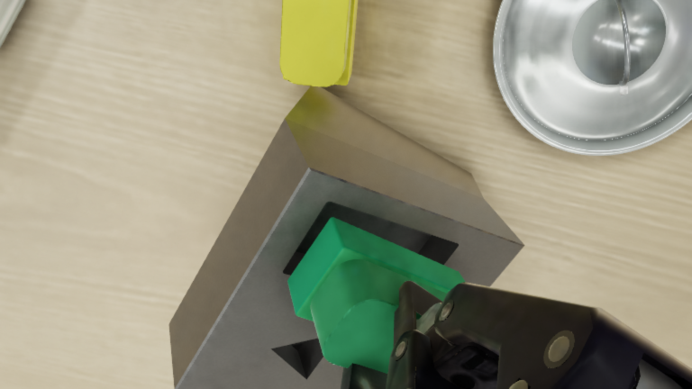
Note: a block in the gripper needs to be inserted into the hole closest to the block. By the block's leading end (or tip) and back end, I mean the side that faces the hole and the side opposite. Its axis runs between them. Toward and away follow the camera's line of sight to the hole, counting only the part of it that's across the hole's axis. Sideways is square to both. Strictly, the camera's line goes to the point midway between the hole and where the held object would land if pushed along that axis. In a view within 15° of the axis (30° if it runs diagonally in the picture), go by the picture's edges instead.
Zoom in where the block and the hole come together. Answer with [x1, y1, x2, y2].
[200, 39, 550, 389]
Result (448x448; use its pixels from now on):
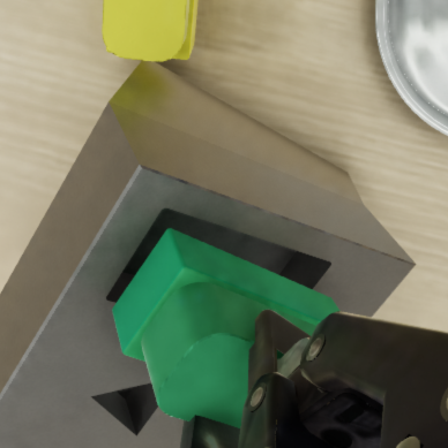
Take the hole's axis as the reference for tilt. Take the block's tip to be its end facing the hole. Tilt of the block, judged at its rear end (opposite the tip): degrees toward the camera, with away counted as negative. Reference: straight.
6°
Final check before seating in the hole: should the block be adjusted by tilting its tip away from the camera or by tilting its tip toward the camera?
It should be adjusted by tilting its tip 6° toward the camera.
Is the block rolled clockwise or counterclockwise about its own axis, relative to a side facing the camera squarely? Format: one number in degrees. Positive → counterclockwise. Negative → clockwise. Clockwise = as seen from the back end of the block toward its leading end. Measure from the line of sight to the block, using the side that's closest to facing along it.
36
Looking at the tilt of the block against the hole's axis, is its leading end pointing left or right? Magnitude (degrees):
2 deg right
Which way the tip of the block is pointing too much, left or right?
It points too much to the right.
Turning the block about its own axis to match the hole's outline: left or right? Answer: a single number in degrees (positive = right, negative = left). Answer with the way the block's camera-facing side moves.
-3
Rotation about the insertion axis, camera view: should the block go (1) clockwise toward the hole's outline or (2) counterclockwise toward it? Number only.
2
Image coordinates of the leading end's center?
(227, 304)
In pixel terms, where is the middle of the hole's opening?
(224, 280)
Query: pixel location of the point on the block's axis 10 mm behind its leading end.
(237, 326)
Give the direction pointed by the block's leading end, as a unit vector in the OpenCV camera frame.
[-0.24, -0.50, 0.83]
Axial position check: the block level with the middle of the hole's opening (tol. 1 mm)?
no
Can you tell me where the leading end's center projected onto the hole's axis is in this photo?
(235, 301)
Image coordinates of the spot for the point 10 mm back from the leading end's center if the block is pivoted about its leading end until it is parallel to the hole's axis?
(239, 327)
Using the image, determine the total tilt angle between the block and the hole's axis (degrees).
6
